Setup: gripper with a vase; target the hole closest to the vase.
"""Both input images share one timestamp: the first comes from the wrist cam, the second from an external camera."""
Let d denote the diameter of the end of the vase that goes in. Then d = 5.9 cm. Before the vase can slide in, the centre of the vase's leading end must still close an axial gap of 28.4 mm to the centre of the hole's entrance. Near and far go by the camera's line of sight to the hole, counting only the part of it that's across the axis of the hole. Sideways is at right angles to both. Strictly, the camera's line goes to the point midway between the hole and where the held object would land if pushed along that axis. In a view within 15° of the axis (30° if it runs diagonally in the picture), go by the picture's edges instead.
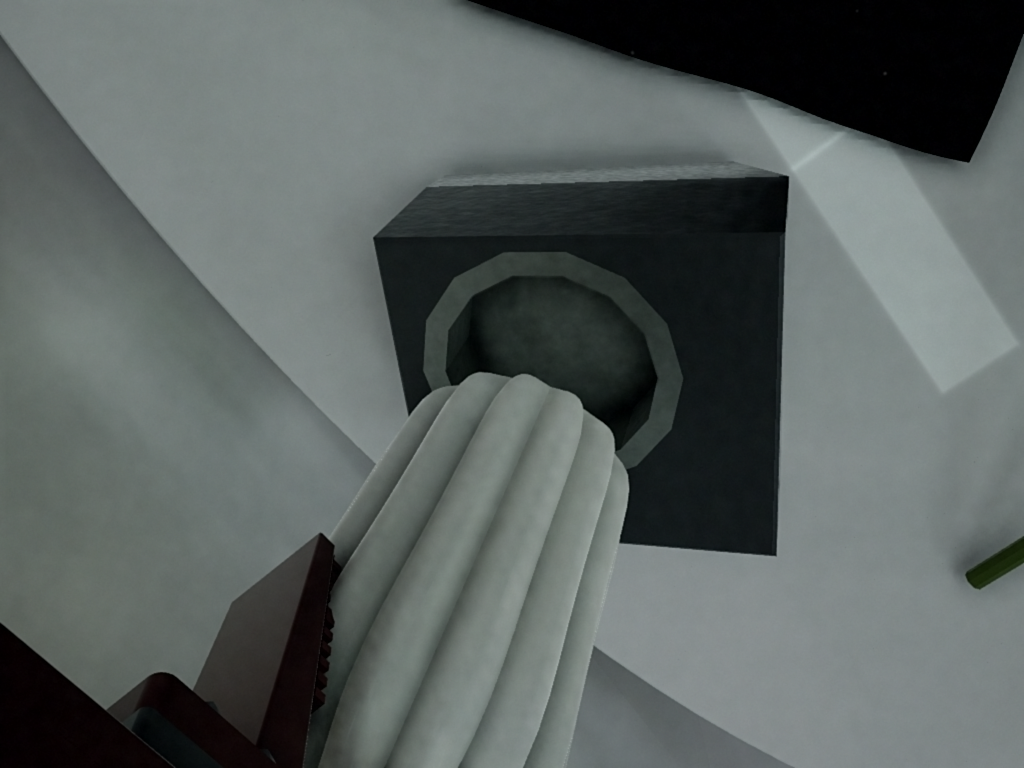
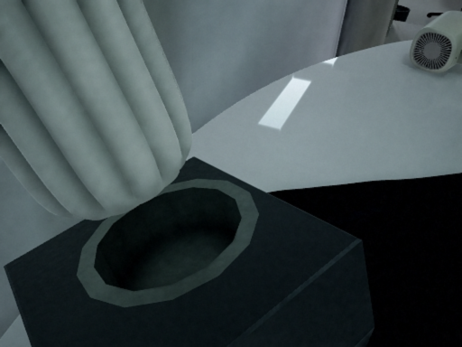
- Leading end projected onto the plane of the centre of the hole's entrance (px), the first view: (550, 390)
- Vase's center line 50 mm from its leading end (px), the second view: (49, 41)
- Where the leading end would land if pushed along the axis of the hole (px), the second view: (156, 239)
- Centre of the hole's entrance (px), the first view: (547, 374)
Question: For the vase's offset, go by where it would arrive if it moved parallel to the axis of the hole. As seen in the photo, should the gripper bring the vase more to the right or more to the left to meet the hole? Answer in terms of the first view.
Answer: It should bring it more to the left.
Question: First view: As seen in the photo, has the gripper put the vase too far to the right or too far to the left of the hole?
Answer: It has put it too far to the right.
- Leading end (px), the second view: (127, 178)
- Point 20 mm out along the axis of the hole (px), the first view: (529, 412)
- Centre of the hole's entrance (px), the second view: (167, 231)
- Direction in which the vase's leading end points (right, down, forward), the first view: [0.28, -0.56, 0.78]
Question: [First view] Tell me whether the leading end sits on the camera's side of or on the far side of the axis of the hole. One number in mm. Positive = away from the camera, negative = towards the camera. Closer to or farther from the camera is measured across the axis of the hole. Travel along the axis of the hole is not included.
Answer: 4.5
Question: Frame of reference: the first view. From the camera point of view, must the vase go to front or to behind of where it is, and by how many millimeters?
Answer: To front, 4.5 mm
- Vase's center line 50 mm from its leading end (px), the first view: (459, 594)
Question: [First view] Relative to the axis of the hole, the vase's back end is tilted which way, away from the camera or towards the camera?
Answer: Away
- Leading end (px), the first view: (523, 447)
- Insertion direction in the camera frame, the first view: [0.27, -0.50, 0.83]
